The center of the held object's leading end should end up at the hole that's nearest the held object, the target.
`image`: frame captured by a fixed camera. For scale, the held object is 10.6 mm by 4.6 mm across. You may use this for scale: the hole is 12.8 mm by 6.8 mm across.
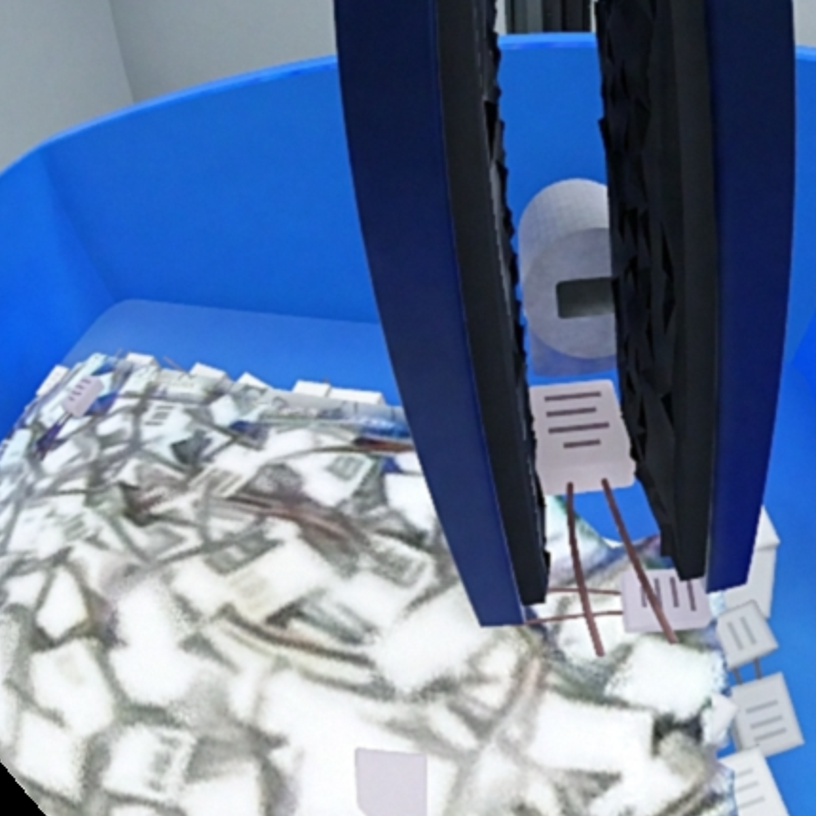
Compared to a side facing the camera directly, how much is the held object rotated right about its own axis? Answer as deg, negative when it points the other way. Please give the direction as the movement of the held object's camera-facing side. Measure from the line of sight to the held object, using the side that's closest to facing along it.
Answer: +6
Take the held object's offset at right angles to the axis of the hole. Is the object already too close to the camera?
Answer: No
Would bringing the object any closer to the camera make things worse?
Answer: No
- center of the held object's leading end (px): (570, 394)
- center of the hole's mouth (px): (596, 296)
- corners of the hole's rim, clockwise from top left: (555, 281), (635, 273), (635, 311), (558, 319)
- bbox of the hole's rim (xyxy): [555, 273, 635, 319]
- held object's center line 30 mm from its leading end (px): (613, 607)
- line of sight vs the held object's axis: 40 deg
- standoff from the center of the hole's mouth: 21 mm
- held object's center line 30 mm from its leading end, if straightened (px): (612, 605)
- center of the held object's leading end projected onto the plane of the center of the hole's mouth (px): (555, 314)
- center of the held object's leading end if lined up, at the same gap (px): (622, 373)
